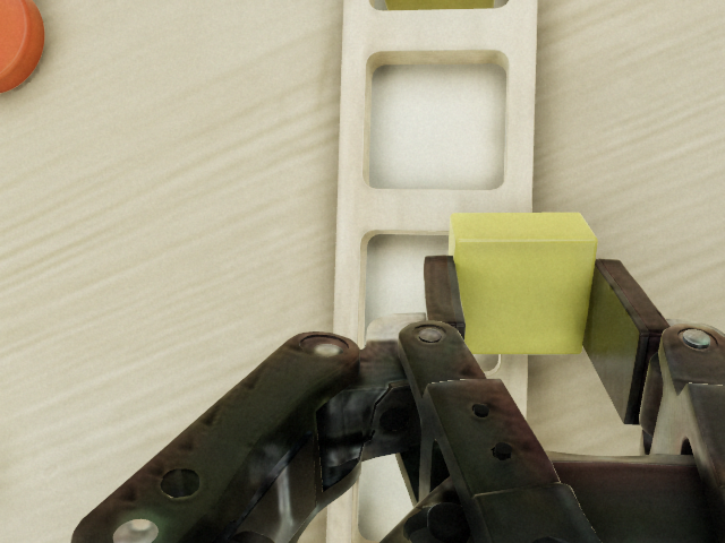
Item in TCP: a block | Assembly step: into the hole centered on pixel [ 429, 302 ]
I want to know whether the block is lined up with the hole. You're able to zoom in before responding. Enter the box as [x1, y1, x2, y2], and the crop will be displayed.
[250, 50, 700, 500]
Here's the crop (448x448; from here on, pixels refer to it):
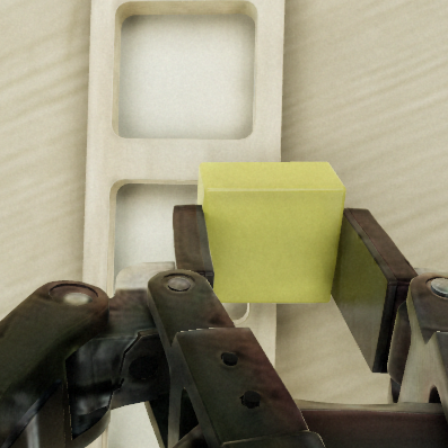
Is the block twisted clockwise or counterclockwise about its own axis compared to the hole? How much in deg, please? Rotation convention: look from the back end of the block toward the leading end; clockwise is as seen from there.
Counterclockwise, 1 degree
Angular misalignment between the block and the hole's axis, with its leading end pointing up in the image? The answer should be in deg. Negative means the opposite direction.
28
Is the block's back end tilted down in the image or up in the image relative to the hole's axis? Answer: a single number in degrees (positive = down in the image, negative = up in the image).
28
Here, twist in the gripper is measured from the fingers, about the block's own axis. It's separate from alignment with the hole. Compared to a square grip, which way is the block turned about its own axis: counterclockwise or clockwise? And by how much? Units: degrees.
Counterclockwise, 1 degree
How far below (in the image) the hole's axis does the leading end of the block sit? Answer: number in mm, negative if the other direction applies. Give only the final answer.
-9
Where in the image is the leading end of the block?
(259,217)
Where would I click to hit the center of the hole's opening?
(178,250)
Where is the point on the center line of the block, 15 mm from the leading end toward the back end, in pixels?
(269,245)
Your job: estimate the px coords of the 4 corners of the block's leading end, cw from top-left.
(198,160), (329,160), (315,270), (193,270)
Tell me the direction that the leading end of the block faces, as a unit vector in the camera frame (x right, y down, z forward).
[0.03, -0.44, 0.90]
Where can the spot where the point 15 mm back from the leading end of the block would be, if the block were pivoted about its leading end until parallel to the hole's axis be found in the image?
(263,214)
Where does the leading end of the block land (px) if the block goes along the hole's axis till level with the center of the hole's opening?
(255,219)
